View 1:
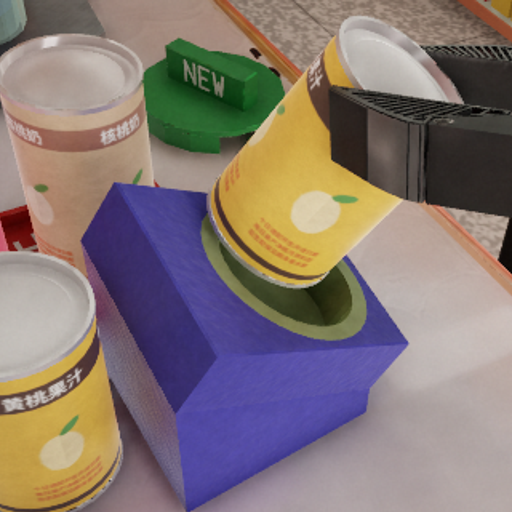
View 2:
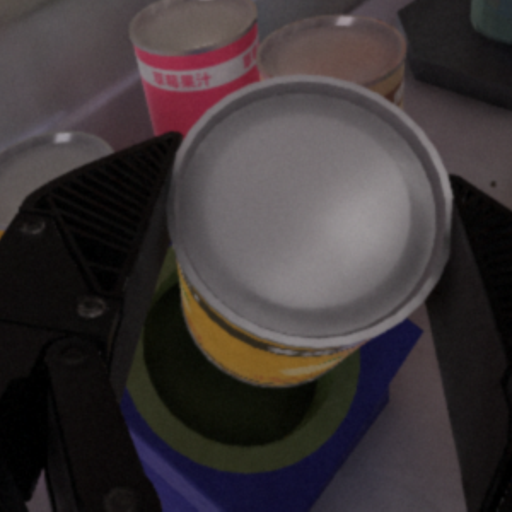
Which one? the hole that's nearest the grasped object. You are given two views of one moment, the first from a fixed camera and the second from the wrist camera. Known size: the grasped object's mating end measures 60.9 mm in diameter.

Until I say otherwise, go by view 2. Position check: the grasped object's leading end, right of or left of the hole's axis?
right
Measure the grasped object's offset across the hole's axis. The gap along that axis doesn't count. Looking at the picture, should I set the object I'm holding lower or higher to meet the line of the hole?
lower
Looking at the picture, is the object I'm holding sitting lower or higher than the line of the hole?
higher
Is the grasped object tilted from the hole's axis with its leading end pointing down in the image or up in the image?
up
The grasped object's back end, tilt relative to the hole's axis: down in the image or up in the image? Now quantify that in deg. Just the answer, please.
6° down
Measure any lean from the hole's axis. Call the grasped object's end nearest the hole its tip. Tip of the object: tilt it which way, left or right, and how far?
9° to the left
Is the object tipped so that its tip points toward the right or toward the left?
Its tip points toward the right.
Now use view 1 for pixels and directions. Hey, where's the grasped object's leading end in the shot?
[271, 228]
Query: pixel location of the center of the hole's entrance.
[288, 268]
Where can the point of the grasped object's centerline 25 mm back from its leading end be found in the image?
[304, 192]
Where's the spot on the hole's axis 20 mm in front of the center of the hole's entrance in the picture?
[313, 235]
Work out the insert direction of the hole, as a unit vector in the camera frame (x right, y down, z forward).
[-0.59, 0.66, 0.46]
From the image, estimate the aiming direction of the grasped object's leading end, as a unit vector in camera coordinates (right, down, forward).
[-0.64, 0.52, 0.56]
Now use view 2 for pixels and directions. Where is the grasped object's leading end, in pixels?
[272, 292]
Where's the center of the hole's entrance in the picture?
[241, 341]
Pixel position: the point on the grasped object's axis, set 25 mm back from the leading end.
[279, 274]
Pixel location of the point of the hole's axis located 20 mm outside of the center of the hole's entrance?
[254, 325]
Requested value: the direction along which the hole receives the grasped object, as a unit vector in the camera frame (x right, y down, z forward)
[-0.13, 0.45, 0.88]
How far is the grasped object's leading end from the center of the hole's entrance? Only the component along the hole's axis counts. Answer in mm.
5.9 mm
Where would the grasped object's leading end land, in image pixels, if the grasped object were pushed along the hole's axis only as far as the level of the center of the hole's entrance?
[268, 297]
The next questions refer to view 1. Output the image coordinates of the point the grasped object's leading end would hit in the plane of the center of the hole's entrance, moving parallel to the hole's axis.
[264, 238]
